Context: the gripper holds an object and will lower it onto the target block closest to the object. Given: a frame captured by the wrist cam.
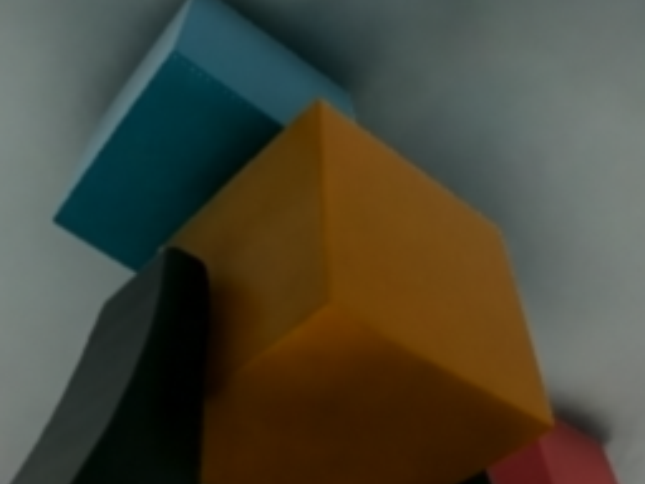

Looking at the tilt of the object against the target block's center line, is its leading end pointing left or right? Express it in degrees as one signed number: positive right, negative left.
1
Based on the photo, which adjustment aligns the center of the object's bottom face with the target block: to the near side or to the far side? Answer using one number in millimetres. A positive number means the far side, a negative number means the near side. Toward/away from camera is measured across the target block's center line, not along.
-1
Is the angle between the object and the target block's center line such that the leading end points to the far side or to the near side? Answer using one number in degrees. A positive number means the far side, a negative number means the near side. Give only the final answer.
-9
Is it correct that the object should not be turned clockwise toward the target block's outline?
Yes
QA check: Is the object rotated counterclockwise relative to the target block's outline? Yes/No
No
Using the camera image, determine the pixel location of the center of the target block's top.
(205, 206)
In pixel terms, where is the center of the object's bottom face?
(328, 240)
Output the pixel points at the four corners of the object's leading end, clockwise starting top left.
(157, 249), (319, 92), (501, 227), (336, 349)
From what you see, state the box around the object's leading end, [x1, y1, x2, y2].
[157, 92, 501, 349]
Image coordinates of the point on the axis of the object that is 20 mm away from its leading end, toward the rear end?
(334, 334)
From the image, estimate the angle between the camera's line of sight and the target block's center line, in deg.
32
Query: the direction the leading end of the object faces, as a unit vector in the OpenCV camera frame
[-0.04, -0.56, 0.83]
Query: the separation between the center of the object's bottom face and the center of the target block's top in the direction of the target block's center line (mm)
8
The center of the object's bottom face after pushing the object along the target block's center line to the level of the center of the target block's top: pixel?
(325, 212)
